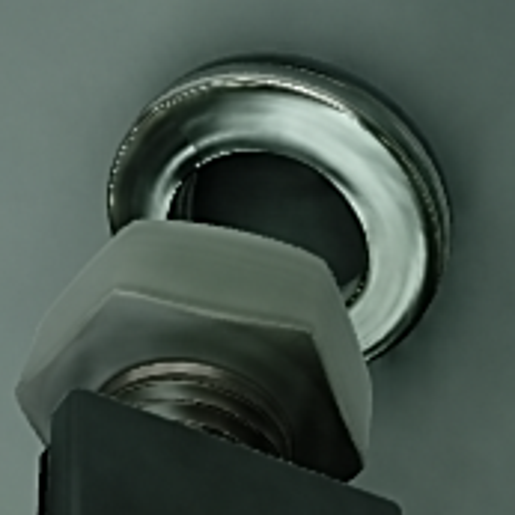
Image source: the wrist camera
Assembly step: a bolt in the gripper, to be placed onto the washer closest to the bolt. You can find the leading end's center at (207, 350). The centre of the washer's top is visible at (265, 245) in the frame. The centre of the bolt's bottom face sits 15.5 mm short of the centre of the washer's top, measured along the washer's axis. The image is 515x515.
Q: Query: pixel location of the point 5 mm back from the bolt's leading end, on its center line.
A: (199, 385)
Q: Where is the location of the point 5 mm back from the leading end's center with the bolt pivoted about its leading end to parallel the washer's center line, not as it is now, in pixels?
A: (190, 383)
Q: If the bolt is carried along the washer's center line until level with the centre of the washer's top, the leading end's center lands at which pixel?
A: (254, 257)
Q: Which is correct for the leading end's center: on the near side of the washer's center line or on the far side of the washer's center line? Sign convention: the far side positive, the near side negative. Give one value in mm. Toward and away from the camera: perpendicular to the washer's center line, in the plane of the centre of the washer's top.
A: 2.0
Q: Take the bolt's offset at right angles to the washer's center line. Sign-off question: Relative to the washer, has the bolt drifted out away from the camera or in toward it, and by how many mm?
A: Out away from the camera, 2.0 mm
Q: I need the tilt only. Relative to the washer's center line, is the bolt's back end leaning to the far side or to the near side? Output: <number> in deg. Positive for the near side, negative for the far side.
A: 3
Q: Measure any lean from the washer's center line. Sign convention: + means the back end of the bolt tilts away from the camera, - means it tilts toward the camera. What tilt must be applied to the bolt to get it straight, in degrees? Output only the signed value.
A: +3
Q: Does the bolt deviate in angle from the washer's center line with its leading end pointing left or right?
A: left
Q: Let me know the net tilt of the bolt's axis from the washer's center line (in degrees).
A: 10 degrees
